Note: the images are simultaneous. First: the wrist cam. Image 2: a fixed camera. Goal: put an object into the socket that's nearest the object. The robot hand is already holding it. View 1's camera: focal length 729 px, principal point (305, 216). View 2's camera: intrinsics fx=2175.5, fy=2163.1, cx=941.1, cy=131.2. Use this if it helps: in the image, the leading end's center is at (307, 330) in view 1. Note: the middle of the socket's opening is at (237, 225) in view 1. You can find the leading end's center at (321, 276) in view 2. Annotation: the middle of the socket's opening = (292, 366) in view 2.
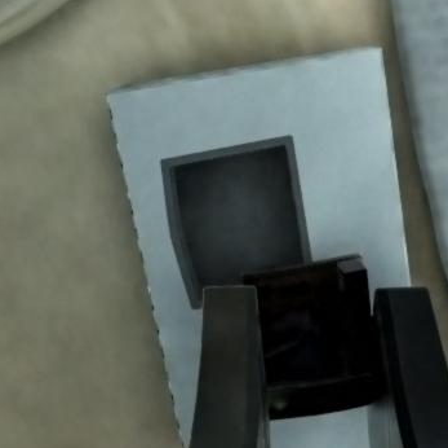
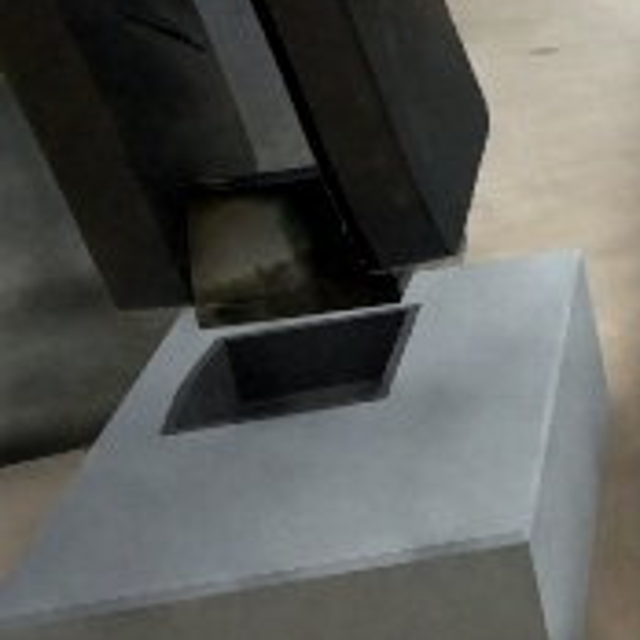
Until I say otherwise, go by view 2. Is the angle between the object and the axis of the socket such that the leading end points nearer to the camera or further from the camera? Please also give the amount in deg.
0.0°
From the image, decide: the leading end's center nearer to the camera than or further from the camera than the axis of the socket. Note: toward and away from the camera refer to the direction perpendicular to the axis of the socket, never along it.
Nearer
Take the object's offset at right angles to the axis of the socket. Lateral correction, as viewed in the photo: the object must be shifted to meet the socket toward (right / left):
Left
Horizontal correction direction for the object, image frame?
left
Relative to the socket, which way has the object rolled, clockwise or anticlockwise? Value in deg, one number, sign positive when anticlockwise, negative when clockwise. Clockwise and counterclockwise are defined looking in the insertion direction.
-1.9
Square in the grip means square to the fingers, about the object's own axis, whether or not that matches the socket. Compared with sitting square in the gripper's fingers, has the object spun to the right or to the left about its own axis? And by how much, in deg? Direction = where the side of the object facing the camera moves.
Right, 6.2°
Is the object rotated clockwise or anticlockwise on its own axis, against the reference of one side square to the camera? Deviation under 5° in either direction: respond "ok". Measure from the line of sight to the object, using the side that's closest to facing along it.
Clockwise
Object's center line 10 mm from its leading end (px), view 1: (314, 359)
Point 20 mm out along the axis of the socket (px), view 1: (236, 263)
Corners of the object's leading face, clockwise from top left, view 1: (236, 269), (359, 251), (374, 387), (256, 405)
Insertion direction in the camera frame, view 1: [-0.08, -0.23, 0.97]
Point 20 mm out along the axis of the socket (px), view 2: (244, 166)
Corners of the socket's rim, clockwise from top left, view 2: (218, 340), (408, 309), (375, 395), (164, 430)
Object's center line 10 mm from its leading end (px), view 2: (298, 167)
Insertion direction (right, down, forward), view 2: [0.13, 0.95, 0.28]
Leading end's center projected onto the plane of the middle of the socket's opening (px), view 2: (352, 410)
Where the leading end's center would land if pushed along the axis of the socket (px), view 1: (300, 299)
